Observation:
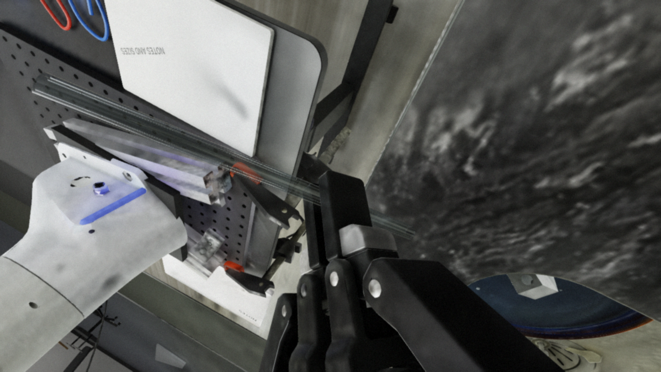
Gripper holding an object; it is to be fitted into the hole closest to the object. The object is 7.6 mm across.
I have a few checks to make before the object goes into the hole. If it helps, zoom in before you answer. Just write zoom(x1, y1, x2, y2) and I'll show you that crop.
zoom(370, 140, 580, 350)
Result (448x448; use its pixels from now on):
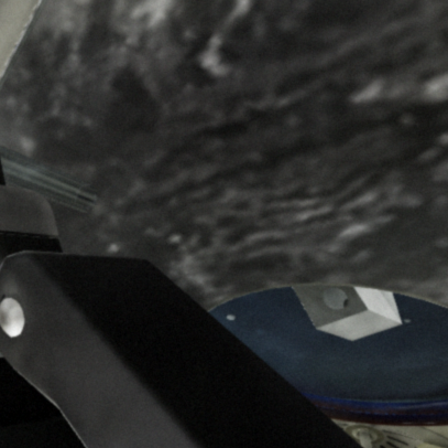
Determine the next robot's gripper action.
Tilt the object's rear end 7 deg toward the viewer, pivoting on its leading end. Move the object 0.8 mm toward the top of the picture. Then guide it straight in.
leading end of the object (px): [86, 197]
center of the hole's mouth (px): [335, 298]
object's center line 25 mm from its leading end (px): [11, 167]
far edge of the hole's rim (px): [323, 293]
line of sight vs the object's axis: 45 deg
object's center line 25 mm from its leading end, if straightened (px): [19, 170]
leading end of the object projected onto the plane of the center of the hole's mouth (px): [334, 300]
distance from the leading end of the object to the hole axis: 0.8 mm
